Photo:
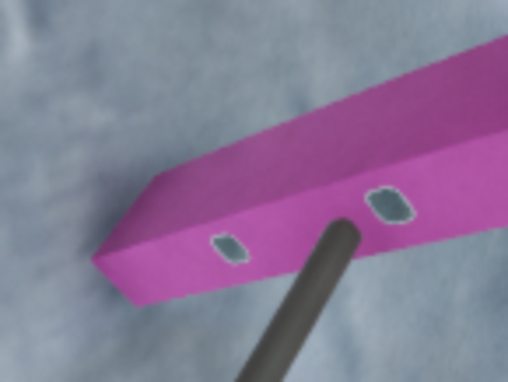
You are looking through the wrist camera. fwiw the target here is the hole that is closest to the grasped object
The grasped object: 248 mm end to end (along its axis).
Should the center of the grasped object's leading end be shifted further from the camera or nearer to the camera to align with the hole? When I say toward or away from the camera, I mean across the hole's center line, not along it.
Further
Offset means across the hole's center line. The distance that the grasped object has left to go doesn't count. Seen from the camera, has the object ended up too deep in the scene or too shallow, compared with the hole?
Too shallow
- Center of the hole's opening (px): [390, 206]
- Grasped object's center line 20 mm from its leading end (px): [295, 317]
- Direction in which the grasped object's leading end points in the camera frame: [0.52, -0.74, 0.43]
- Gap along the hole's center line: 11 mm
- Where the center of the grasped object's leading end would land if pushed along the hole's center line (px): [371, 185]
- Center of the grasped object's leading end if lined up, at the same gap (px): [366, 249]
